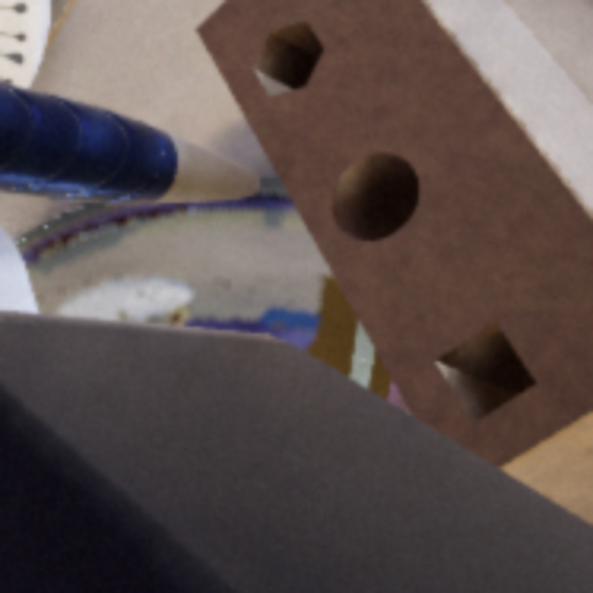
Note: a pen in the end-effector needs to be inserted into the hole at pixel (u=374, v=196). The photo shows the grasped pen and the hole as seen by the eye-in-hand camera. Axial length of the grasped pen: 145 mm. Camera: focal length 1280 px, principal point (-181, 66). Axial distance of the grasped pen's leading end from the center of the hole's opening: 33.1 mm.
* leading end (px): (250, 184)
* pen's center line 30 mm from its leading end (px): (44, 146)
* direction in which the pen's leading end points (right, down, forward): [0.86, 0.17, 0.48]
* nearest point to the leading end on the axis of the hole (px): (207, 115)
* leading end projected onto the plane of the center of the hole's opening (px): (422, 263)
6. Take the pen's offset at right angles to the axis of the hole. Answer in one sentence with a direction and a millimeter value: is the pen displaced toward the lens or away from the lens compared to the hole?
It is displaced 10.7 mm toward the lens.
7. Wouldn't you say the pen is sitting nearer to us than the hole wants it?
Yes
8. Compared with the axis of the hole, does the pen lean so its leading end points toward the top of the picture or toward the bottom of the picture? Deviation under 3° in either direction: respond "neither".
up
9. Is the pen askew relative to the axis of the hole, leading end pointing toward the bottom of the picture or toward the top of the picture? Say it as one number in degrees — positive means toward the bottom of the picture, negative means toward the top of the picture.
-10.0
